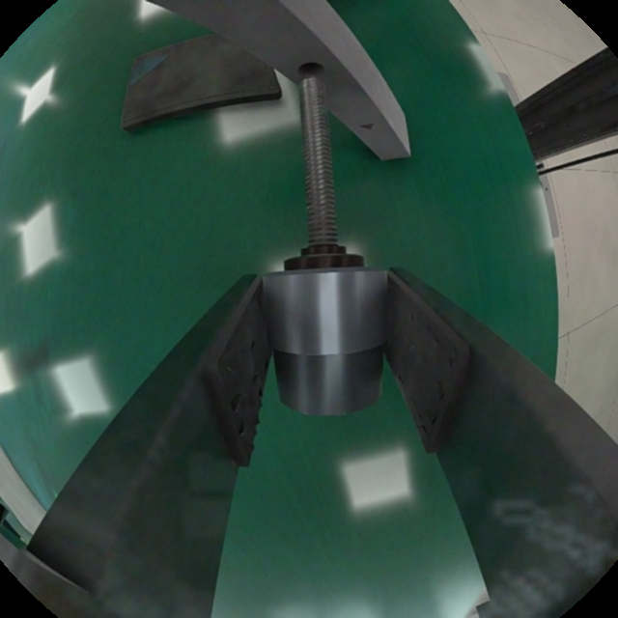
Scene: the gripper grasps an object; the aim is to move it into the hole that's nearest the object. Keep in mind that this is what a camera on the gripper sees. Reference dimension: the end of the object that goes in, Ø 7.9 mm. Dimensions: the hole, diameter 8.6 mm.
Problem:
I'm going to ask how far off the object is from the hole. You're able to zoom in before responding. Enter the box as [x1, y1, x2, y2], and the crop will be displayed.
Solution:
[240, 10, 410, 180]
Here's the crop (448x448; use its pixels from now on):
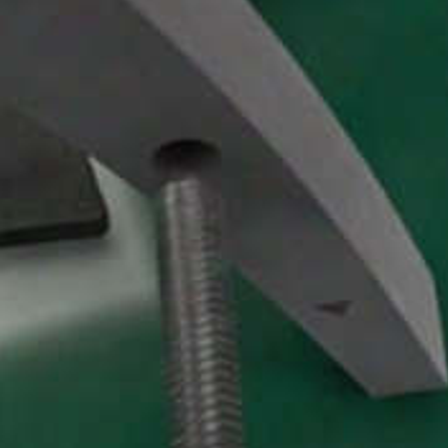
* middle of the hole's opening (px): (186, 159)
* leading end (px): (188, 200)
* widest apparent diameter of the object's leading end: 70 px
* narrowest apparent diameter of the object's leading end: 40 px
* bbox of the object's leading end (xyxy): [152, 179, 223, 219]
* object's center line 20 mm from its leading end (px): (199, 336)
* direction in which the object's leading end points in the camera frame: [-0.06, -0.99, -0.12]
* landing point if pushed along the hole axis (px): (183, 144)
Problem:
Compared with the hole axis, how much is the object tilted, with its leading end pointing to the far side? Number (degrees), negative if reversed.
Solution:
3
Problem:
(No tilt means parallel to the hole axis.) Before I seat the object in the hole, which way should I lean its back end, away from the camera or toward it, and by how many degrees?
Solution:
Away from the camera, by 3 degrees.
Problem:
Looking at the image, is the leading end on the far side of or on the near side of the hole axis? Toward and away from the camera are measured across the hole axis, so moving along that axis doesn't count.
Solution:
near side
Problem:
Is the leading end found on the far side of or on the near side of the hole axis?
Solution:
near side
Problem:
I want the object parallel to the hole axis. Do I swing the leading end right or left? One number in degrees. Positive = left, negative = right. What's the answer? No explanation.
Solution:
-1
